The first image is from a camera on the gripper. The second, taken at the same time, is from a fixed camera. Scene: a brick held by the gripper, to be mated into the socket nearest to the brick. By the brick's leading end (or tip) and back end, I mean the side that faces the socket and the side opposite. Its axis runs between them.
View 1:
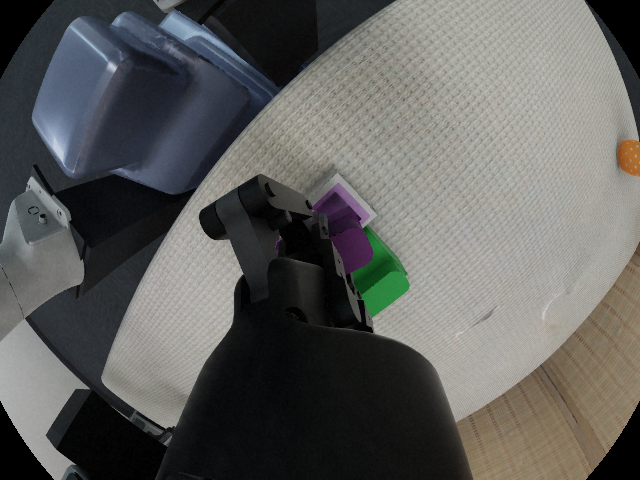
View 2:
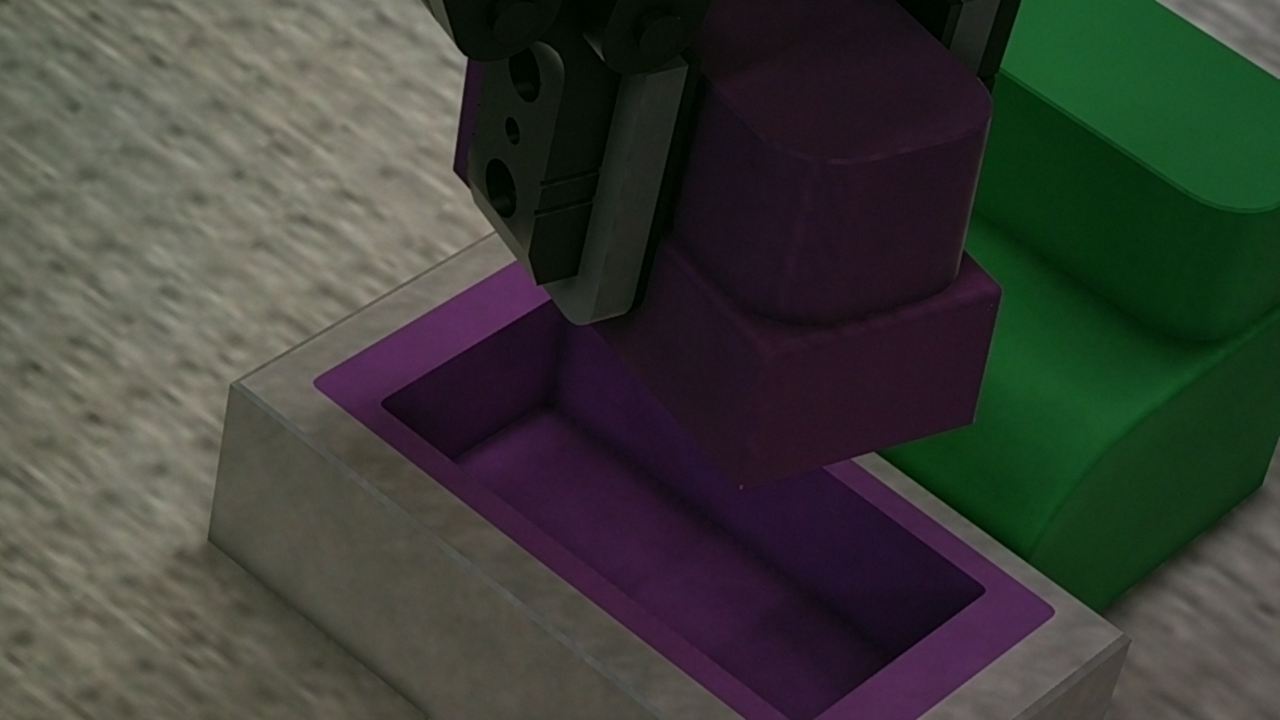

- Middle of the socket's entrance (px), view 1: (321, 230)
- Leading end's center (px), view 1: (321, 241)
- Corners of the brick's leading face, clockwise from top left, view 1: (276, 242), (349, 205), (365, 239), (295, 274)
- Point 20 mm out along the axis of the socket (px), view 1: (321, 238)
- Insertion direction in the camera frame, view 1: [0.01, -0.38, 0.93]
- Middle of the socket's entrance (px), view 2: (681, 496)
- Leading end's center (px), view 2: (706, 291)
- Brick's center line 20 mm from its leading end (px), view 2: (731, 144)
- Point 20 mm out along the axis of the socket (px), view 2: (712, 369)
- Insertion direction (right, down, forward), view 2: [-0.17, 0.73, 0.66]
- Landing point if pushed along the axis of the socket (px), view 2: (658, 492)
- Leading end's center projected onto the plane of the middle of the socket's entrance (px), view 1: (321, 227)

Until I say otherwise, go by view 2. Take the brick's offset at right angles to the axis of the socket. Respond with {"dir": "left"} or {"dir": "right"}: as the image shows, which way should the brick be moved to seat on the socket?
{"dir": "right"}

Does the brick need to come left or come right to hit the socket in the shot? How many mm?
Right, 2.7 mm

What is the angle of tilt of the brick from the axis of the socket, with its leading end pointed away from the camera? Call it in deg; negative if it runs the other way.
-3.9

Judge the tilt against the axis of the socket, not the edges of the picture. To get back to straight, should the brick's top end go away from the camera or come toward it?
Toward

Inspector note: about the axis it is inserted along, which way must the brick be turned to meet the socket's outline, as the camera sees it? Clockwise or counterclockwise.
counterclockwise

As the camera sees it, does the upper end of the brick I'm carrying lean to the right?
No
